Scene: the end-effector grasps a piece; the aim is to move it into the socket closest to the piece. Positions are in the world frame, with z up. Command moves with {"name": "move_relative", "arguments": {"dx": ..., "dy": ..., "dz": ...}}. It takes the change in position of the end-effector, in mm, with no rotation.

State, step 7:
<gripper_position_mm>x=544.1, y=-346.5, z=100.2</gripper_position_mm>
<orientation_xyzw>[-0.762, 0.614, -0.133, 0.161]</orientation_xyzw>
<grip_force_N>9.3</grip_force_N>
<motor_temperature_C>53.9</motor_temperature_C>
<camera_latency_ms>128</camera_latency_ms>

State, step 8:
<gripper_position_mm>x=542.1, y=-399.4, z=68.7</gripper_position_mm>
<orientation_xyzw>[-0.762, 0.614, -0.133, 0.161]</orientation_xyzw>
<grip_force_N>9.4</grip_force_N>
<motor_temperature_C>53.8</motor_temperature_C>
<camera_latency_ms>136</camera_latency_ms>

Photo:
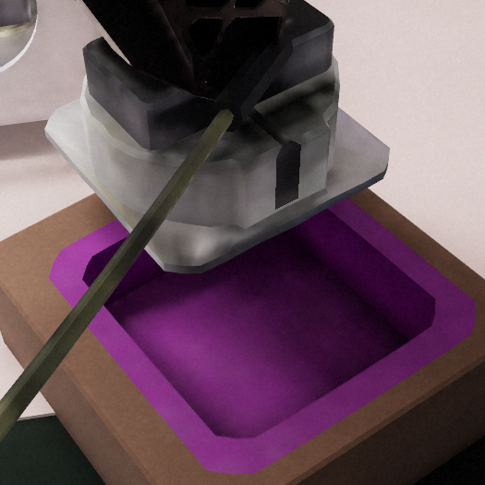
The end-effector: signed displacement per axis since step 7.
x=-2.0, y=-52.9, z=-31.5
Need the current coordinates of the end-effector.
x=542.1, y=-399.4, z=68.7
